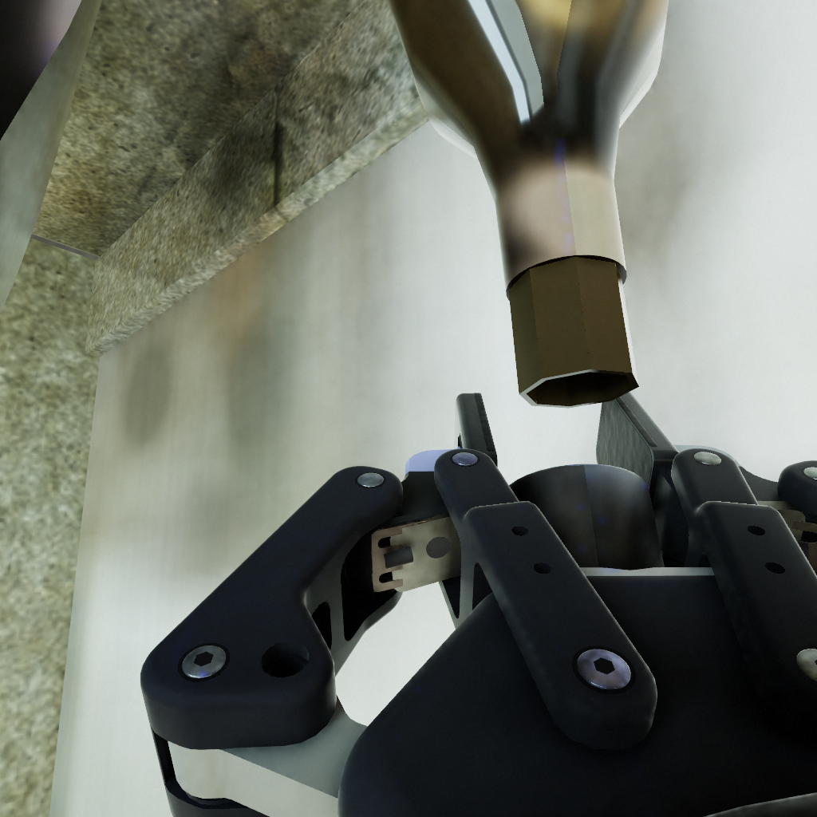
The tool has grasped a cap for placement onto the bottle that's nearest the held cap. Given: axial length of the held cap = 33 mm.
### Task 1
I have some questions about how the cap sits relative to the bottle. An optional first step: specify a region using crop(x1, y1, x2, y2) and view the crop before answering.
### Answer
crop(380, 270, 660, 550)
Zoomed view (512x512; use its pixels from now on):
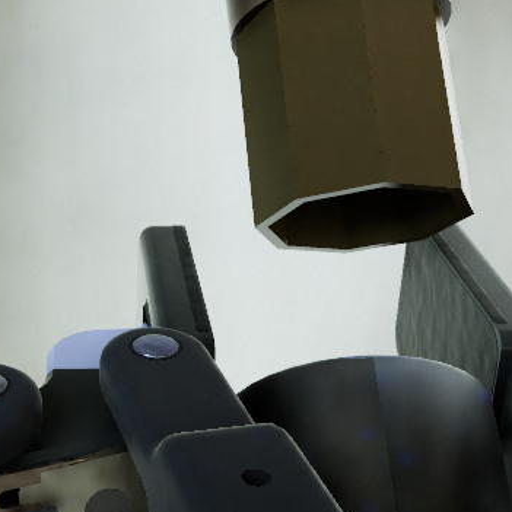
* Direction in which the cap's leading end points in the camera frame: [0.01, -0.86, 0.51]
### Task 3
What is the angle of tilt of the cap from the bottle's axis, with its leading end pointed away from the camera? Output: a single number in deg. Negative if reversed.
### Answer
13
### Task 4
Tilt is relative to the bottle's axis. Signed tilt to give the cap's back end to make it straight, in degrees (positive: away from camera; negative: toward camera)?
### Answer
+13°
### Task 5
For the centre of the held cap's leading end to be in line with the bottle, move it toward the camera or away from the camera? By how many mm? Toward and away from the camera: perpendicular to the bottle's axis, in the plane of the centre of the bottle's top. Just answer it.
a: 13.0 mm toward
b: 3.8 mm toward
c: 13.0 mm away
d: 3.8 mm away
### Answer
b
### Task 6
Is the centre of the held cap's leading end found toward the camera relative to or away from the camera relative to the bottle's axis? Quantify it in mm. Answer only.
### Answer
Away, 3.8 mm
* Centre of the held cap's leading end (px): (351, 406)
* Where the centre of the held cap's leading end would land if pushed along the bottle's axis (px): (330, 234)
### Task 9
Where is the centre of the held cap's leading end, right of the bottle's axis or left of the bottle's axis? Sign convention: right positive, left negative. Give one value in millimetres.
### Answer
-4.1
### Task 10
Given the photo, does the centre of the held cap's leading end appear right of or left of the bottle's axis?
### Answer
Left
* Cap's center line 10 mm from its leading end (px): (362, 488)
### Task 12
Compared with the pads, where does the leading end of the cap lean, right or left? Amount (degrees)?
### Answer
0 deg
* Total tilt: 13 deg
